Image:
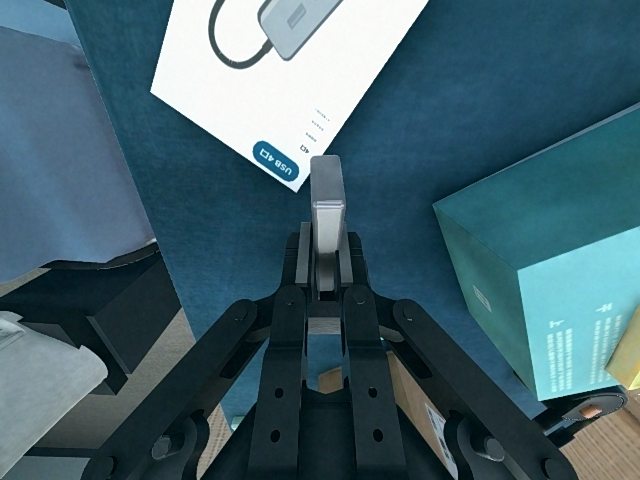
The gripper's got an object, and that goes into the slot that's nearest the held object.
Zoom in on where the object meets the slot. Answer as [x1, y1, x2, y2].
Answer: [190, 150, 410, 370]
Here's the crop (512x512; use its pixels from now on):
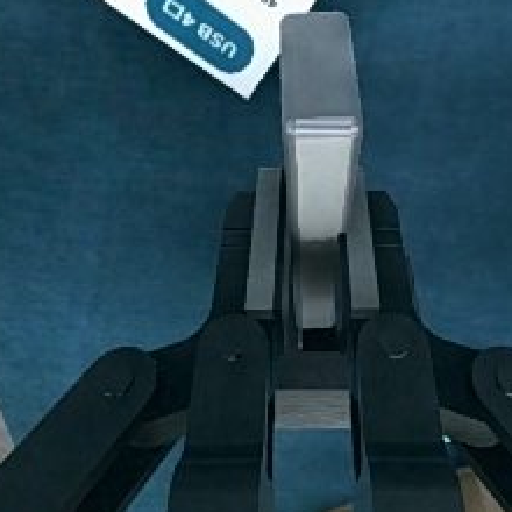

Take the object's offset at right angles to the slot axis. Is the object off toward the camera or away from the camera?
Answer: away from the camera

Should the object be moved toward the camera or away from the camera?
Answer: toward the camera

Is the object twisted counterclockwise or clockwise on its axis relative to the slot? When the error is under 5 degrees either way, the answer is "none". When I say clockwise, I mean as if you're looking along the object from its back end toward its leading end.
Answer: none

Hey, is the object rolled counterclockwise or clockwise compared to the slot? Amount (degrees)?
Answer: Counterclockwise, 2 degrees

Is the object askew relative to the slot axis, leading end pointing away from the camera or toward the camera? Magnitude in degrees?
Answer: Away, 11 degrees

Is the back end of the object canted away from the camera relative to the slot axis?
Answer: No

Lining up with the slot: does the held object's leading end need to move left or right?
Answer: Right

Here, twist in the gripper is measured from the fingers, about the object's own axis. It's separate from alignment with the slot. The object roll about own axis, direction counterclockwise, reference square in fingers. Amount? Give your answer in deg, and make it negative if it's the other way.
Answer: 2

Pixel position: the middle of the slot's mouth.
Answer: [319, 310]

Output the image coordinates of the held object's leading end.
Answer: [313, 288]

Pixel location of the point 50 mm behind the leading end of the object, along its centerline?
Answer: [315, 206]

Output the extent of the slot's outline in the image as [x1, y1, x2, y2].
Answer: [298, 272, 342, 352]

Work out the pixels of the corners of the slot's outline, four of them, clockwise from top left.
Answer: [299, 273], [337, 272], [342, 351], [298, 352]

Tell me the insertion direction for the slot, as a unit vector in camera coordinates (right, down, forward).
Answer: [0.03, 0.67, 0.74]

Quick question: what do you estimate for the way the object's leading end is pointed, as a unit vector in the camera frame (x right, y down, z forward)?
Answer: [0.01, 0.52, 0.85]

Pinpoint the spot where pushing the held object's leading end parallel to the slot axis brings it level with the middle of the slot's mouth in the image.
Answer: [313, 293]

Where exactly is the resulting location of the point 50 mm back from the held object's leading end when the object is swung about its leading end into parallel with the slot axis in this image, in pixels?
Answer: [311, 177]

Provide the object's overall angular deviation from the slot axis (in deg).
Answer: 11 degrees
